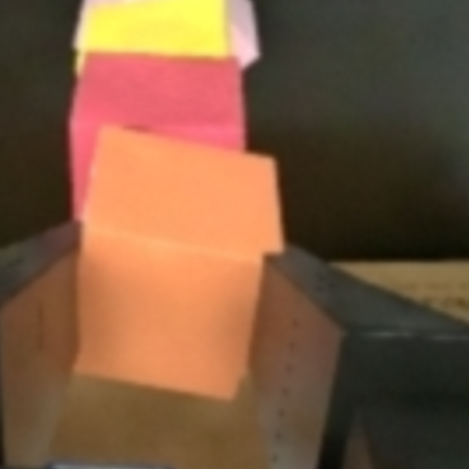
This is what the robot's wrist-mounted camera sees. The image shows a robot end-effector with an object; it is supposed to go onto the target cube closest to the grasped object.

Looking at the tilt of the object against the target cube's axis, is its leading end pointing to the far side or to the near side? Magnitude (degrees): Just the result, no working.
1 degree to the near side
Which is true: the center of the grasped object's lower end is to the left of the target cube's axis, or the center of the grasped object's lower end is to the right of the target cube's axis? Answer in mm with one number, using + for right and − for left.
+3.0
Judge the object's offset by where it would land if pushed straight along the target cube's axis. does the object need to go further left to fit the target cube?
yes
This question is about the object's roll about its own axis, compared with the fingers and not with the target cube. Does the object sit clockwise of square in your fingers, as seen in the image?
Yes
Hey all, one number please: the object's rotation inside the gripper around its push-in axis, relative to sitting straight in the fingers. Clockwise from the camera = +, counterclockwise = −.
10°
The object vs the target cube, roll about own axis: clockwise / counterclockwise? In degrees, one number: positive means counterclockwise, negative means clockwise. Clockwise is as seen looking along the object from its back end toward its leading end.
-11
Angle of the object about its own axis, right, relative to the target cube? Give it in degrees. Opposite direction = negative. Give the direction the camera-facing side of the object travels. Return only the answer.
+11
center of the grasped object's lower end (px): [169, 209]
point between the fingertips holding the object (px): [176, 241]
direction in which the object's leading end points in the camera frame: [0.03, -0.65, 0.76]
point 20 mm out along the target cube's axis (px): [152, 261]
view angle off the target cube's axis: 34 degrees
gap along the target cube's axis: 2.1 mm
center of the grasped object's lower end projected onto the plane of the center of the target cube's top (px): [170, 203]
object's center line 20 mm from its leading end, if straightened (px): [167, 268]
